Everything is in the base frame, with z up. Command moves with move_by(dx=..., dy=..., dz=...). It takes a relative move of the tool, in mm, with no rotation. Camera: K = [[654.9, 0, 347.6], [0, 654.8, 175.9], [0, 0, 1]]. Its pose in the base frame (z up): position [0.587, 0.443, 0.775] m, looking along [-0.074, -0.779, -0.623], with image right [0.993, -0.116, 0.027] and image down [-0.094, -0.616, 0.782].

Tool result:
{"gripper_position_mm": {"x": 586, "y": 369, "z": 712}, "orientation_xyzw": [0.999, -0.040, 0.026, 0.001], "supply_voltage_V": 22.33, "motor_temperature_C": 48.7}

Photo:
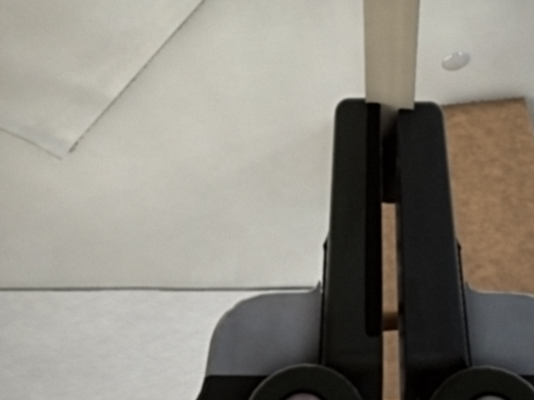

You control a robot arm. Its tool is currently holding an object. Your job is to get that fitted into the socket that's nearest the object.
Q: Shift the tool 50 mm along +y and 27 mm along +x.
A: move_by(dx=27, dy=50, dz=0)
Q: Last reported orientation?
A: [0.999, -0.040, 0.026, 0.001]
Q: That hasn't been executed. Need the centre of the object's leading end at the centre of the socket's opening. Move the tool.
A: move_by(dx=-1, dy=-51, dz=-4)
